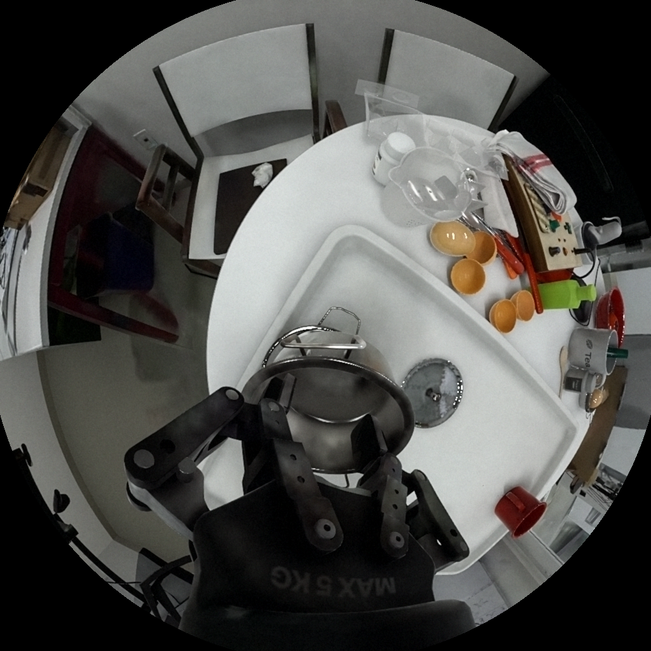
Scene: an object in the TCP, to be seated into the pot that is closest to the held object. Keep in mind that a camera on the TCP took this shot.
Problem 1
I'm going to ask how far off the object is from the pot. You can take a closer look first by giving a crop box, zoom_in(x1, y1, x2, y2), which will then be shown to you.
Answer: zoom_in(250, 270, 450, 470)
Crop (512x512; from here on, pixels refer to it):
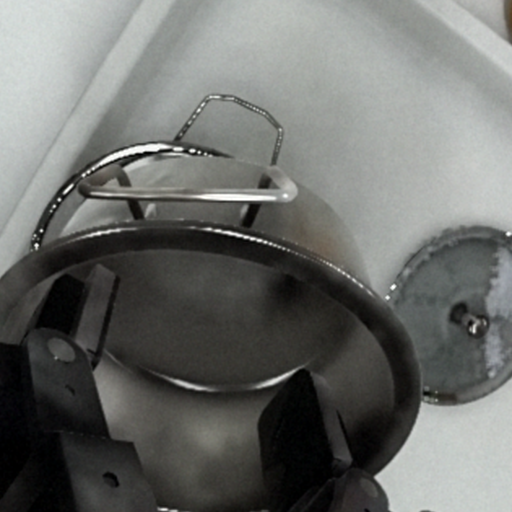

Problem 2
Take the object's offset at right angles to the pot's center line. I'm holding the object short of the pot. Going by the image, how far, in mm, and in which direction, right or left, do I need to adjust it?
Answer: 13.5 mm, left

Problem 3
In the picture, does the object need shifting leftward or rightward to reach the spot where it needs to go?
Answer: It needs shifting leftward.

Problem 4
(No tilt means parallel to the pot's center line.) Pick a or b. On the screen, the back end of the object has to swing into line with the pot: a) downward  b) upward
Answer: b

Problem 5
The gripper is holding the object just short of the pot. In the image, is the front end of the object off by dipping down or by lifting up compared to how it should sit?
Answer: up

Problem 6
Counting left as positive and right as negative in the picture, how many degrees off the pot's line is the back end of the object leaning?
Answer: 8°

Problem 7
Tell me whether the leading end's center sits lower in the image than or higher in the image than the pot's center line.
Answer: Higher

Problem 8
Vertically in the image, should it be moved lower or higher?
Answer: Lower

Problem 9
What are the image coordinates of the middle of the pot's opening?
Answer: [165, 285]

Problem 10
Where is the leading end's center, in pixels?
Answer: [210, 289]

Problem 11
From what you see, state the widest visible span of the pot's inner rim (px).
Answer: 263

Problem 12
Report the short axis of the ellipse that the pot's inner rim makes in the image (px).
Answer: 252

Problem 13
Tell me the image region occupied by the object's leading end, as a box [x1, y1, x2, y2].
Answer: [66, 155, 361, 388]

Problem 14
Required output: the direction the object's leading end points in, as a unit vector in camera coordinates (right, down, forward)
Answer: [0.13, -0.42, 0.90]

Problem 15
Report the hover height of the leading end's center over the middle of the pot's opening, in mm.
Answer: 33.8

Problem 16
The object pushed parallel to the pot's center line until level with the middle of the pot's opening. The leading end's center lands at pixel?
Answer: [206, 262]
